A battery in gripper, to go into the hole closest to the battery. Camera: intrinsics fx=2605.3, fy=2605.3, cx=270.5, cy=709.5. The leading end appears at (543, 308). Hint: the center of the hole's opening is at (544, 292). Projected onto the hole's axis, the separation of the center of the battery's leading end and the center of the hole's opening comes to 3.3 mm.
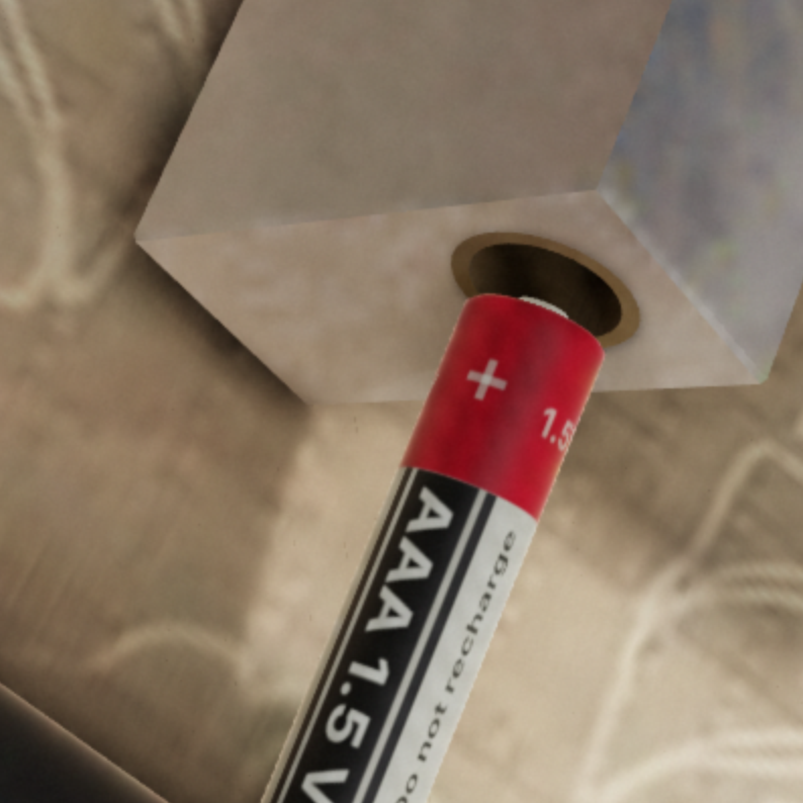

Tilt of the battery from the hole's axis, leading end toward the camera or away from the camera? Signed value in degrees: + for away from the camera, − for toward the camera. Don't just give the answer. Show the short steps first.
If it were straight, the battery would be seen about 61° from end-on
It's seen about 75° from end-on
Its back end leans 75 - 61 = 14° away from the camera, so its leading end points toward the camera
=> -14
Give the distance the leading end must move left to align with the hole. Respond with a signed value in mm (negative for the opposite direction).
0.3
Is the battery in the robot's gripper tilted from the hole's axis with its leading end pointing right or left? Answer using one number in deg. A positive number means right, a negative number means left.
0
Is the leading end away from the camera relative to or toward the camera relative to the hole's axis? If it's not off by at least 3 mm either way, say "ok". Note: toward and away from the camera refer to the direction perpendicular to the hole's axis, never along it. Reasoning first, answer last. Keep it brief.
Leading end at (543, 308), hole at (544, 292)
Gap along the axis ≈ 3.3 mm
Pushed straight in, it lands at (559, 268)
Its miss has a component of 27.1 px toward the camera
Scale that way ≈ 7.17 px/mm
Offset = 27.1 / 7.17 = 3.8 mm
=> toward
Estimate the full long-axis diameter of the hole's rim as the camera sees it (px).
161 px
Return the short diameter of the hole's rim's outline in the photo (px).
80 px
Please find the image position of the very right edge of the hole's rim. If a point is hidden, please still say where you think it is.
(620, 321)
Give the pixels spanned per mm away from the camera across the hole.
7.0
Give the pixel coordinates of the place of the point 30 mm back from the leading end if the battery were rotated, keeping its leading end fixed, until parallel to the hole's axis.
(389, 691)
